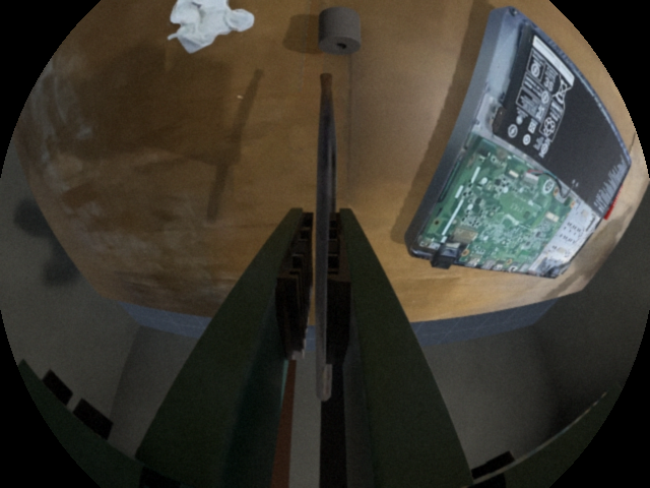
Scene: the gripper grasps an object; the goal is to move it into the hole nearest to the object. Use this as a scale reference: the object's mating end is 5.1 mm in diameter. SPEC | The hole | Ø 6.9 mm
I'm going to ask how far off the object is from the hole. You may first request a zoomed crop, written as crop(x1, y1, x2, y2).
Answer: crop(170, 0, 380, 210)
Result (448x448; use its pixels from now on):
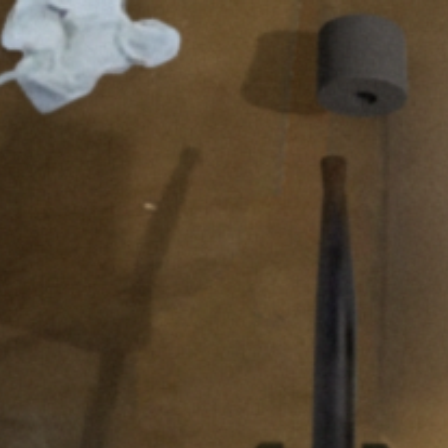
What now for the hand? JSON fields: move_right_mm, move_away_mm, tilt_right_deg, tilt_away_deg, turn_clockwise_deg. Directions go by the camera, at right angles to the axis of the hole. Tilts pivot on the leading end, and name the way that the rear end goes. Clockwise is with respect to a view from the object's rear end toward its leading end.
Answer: {"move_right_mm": 5.7, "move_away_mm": 18.5, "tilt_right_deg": 0, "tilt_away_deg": 10, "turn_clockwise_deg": 0}
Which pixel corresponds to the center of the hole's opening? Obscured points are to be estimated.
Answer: [362, 98]
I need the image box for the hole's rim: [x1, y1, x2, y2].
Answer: [347, 91, 377, 105]
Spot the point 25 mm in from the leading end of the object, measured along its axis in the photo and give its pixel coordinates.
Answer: [332, 281]
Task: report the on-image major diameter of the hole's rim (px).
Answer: 30
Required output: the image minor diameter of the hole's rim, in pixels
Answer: 13
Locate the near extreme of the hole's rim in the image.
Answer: [362, 91]
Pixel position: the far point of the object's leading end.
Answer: [334, 169]
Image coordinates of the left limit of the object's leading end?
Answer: [319, 162]
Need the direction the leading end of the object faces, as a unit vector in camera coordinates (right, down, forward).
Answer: [0.01, -0.99, -0.16]
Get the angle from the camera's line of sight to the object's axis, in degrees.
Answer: 57
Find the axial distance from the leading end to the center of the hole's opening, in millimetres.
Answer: 25.6
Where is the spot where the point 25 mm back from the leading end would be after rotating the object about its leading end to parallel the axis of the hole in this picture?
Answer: [333, 286]
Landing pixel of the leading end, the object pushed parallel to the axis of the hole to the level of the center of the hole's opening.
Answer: [334, 57]
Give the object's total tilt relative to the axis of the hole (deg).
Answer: 10
